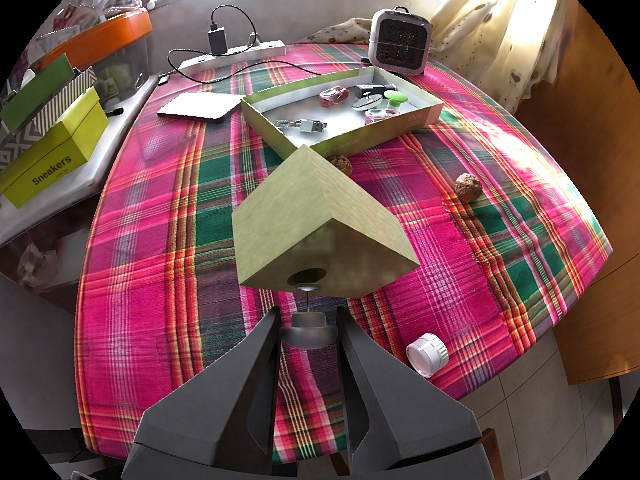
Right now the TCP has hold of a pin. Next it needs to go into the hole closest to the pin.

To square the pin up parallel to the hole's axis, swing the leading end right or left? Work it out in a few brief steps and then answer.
Leading end at (307, 283)
30 mm back along its center line: (309, 348)
If it were straight, that would be at (325, 346)
The difference has a component of 16.5 px left
At about 2.28 px/mm, that's 16.5 / 2.28 = 7.2 mm
Its back end leans asin(7.2 / 30) = 14° that way, so its leading end points right
Answer: Left
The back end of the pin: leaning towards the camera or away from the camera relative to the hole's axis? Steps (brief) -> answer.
If it were straight, the pin would be seen about 70° from end-on
It's seen about 82° from end-on
Its back end leans 82 - 70 = 12° away from the camera, so its leading end points towards the camera
Answer: Away
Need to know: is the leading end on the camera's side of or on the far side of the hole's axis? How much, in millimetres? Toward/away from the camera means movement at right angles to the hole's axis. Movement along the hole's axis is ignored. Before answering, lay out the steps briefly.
Leading end at (307, 283), hole at (306, 277)
Gap along the axis ≈ 3.3 mm
Pushed straight in, it lands at (305, 277)
Its miss has a component of 0.5 px towards the camera
Scale that way ≈ 0.78 px/mm
Offset = 0.5 / 0.78 = 0.6 mm
Answer: Camera's side, 0.6 mm
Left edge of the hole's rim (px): (287, 282)
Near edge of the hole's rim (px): (304, 269)
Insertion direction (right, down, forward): [-0.27, -0.83, 0.48]
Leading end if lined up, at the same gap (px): (308, 283)
